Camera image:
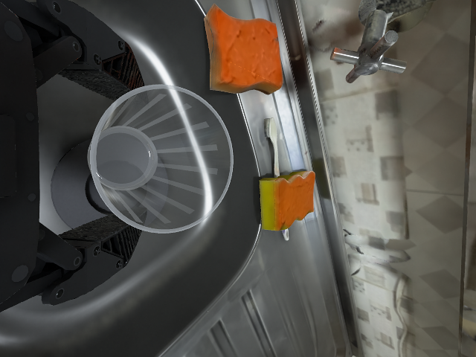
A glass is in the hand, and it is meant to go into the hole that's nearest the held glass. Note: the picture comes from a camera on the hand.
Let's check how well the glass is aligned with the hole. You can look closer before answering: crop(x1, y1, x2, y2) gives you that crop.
crop(20, 80, 200, 260)
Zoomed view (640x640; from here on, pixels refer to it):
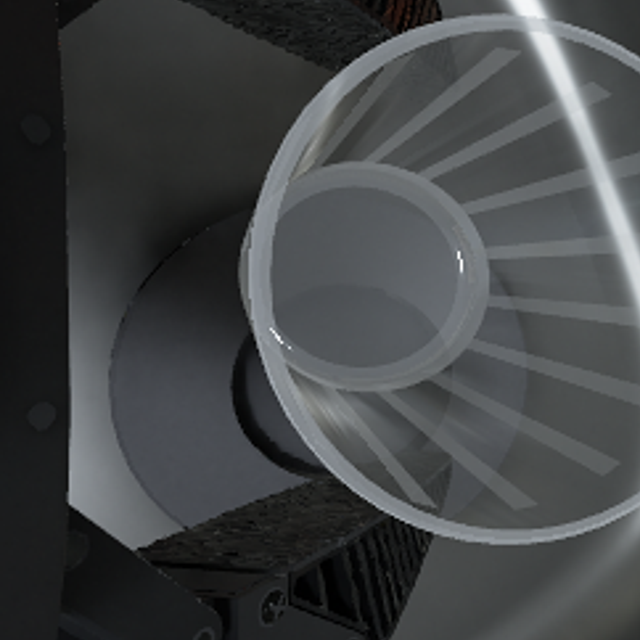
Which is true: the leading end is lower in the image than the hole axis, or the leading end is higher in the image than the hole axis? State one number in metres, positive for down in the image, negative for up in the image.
-0.035
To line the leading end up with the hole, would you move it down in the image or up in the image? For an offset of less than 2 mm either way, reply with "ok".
Down
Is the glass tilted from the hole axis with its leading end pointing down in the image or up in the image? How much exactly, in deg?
1° up
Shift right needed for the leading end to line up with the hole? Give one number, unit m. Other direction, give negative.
0.002
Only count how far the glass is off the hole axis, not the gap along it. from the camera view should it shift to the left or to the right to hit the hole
to the right
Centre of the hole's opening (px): (350, 383)
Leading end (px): (365, 278)
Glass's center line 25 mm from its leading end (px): (389, 279)
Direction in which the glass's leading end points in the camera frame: [-0.65, -0.08, 0.76]
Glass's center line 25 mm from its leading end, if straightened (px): (388, 277)
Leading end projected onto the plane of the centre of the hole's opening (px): (339, 278)
